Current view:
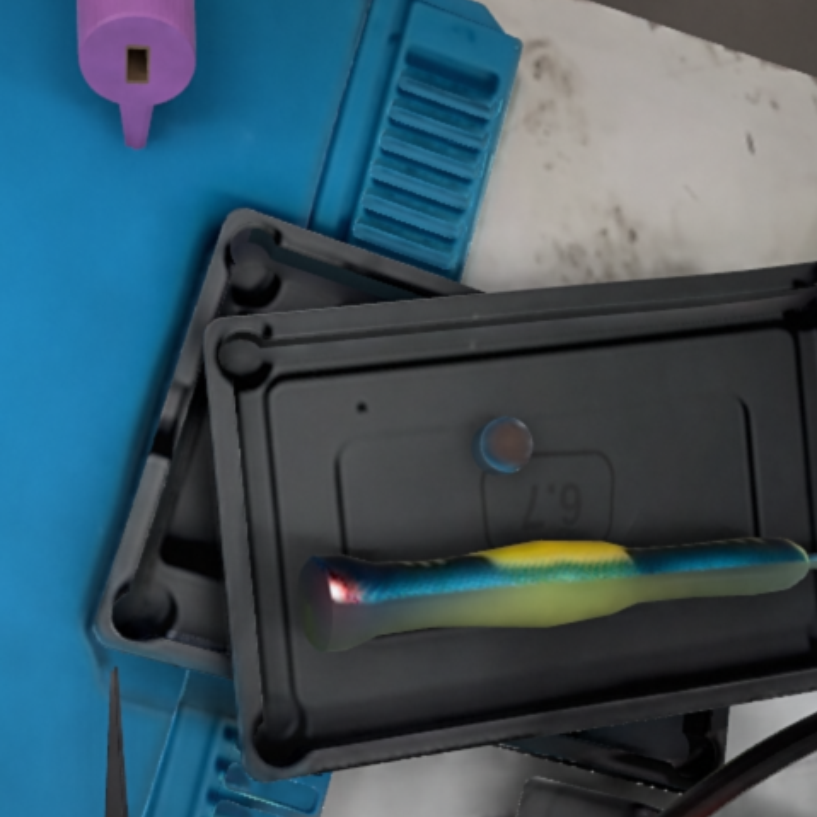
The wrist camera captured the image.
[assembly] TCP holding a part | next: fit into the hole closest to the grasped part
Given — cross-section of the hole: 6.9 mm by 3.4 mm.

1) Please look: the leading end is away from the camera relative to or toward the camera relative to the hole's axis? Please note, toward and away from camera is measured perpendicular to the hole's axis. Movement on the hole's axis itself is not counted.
toward
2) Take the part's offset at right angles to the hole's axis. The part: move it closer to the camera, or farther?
Farther
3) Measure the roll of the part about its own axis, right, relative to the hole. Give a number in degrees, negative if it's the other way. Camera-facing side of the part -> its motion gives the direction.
-6
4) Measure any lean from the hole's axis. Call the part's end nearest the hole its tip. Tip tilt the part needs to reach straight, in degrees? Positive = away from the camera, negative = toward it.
+4°
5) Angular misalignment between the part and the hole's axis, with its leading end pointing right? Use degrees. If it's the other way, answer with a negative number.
0
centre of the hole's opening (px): [137, 65]
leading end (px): [114, 668]
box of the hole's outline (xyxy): [127, 48, 148, 80]
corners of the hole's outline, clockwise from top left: [127, 48], [148, 49], [147, 80], [127, 80]
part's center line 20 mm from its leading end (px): [117, 786]
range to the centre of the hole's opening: 15.1 cm
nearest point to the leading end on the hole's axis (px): [154, 666]
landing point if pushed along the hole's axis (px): [96, 54]
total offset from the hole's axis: 7.1 mm
